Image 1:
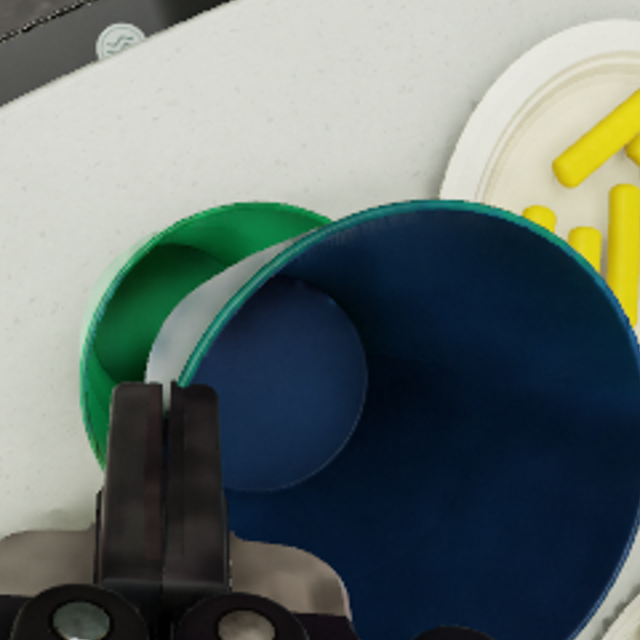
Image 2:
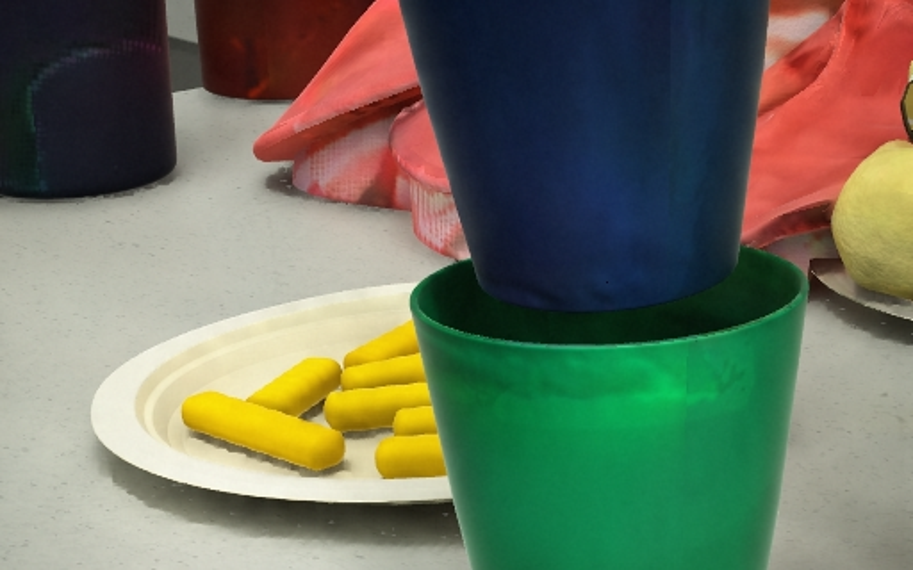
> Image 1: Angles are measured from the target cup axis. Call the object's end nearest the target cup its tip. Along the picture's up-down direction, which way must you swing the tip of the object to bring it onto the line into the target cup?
Upward
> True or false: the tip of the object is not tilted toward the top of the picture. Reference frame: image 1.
True
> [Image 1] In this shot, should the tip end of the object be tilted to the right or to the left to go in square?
It should be tilted to the left.
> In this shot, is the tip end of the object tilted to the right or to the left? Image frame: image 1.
It's tilted to the right.
